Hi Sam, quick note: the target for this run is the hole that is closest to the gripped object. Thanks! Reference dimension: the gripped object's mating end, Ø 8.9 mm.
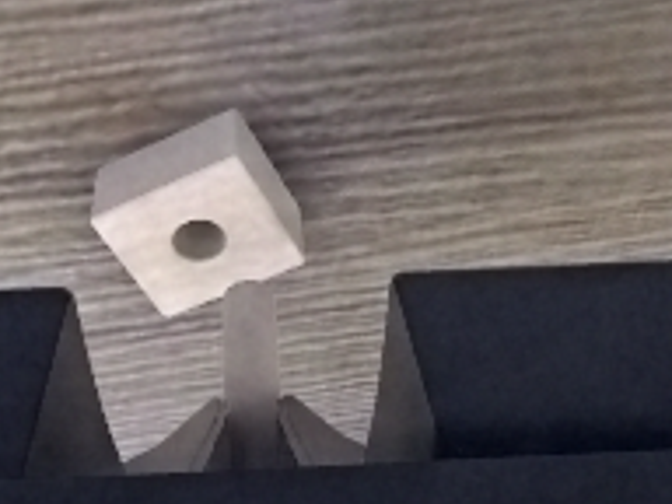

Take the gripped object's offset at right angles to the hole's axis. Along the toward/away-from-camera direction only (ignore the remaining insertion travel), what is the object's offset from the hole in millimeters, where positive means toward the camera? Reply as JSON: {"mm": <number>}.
{"mm": 2.5}
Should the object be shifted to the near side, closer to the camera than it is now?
No
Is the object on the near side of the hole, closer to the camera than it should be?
Yes
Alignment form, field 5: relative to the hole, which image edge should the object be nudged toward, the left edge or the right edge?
Left edge
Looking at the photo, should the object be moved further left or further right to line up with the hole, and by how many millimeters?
Further left, 8.4 mm
